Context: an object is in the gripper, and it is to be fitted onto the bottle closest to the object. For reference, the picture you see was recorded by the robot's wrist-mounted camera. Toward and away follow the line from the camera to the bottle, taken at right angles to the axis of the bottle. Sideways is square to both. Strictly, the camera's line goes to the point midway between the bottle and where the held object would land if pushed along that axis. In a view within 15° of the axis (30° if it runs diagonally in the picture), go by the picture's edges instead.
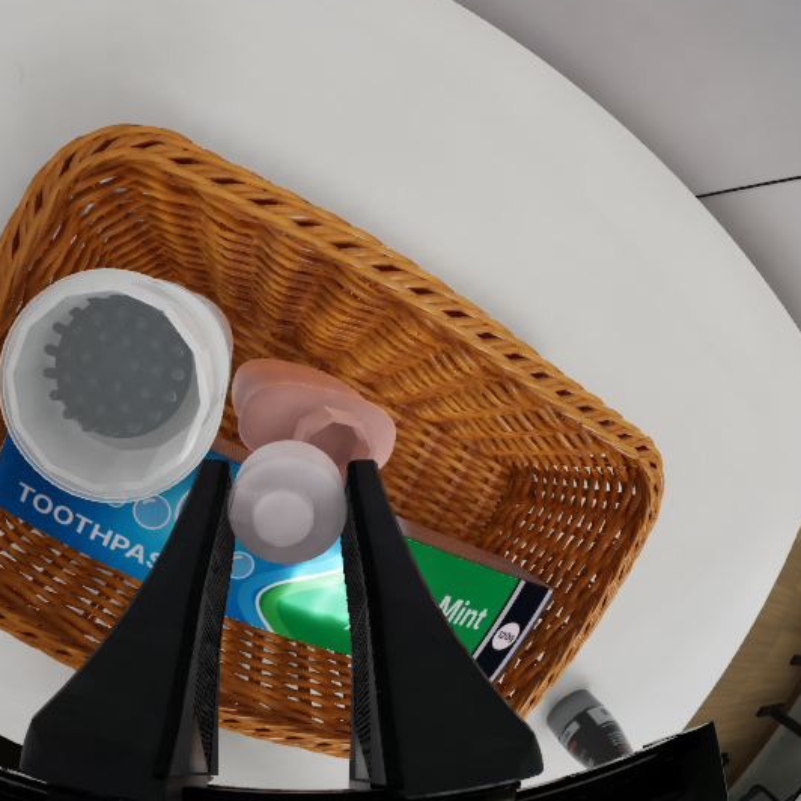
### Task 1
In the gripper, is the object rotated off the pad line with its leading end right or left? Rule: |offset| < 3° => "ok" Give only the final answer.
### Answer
ok

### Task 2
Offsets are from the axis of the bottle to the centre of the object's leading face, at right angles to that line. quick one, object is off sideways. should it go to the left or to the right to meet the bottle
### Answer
to the right

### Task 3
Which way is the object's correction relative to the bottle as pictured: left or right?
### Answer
Right

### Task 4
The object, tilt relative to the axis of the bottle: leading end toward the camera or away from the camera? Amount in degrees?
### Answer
4° away

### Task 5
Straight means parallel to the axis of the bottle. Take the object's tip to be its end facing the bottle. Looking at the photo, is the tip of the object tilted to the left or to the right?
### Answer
To the right.

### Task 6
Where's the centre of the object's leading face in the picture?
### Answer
[289, 490]

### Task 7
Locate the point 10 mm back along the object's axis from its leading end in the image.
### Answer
[287, 505]

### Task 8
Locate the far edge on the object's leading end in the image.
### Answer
[312, 533]

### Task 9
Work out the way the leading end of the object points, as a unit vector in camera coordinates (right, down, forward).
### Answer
[0.03, -0.05, 1.00]

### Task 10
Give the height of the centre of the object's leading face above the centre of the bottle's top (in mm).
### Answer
6.6

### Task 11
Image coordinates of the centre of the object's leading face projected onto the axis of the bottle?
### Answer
[343, 463]

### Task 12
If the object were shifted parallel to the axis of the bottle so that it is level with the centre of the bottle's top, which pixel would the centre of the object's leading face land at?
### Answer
[285, 481]
